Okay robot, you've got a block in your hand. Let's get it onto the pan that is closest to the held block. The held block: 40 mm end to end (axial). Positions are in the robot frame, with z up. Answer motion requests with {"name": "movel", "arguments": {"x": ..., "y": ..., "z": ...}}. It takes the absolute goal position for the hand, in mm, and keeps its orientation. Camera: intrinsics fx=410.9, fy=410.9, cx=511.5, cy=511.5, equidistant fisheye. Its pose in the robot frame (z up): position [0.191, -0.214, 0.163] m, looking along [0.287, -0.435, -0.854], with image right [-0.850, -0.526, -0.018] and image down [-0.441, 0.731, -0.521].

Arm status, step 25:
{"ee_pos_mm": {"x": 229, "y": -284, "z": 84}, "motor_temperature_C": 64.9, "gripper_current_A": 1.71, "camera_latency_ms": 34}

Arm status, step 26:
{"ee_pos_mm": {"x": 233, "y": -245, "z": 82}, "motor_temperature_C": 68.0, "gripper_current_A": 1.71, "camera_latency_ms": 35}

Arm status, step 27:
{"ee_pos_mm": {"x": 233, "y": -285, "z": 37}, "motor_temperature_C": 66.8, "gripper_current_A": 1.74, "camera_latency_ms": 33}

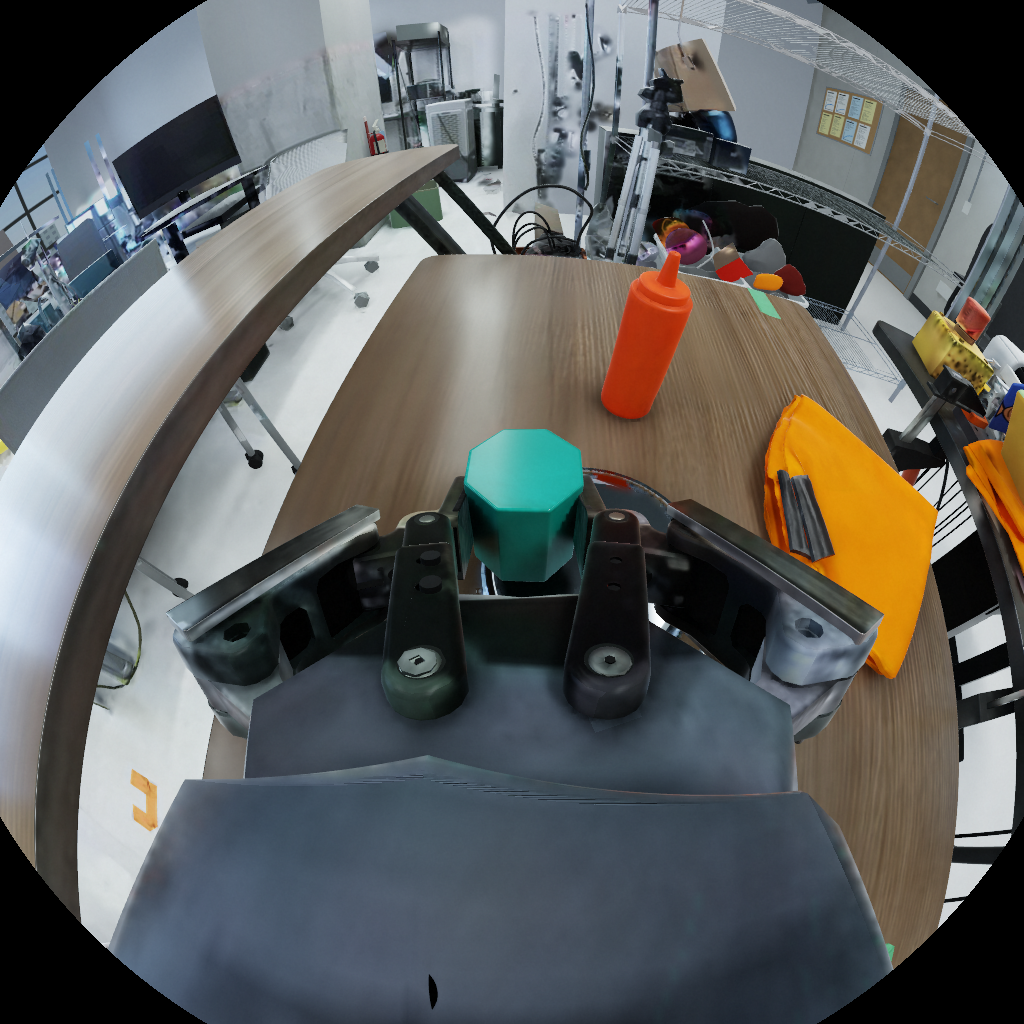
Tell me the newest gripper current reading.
1.74 A
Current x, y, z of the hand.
{"x": 233, "y": -285, "z": 37}
